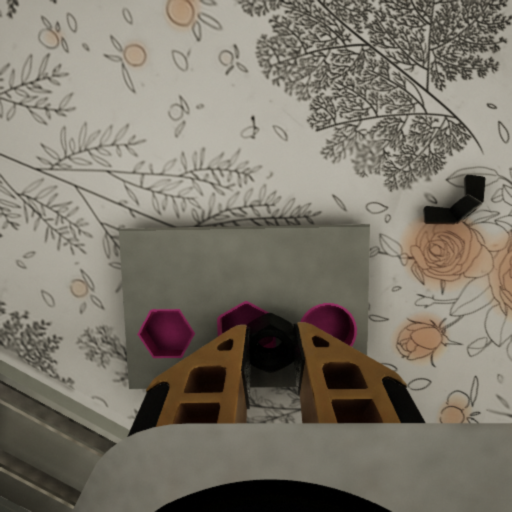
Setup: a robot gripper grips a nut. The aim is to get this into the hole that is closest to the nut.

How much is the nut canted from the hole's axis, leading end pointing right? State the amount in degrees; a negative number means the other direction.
-0.1
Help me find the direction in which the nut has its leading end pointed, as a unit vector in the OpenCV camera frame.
[0.01, -0.30, 0.95]
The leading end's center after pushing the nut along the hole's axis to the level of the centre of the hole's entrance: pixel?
(269,331)
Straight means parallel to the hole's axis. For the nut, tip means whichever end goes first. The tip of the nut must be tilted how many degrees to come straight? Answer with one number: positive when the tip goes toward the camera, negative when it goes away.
-11.0°
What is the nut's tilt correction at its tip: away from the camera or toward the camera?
The tip needs 11.0° away from the camera.
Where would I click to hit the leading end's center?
(269,334)
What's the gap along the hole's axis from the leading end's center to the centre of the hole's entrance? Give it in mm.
3.3 mm
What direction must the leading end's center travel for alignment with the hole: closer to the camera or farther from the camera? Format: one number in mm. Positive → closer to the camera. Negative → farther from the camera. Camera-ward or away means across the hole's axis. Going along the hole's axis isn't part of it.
-0.4
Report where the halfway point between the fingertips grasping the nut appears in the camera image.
(269,328)
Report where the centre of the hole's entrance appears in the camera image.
(246,332)
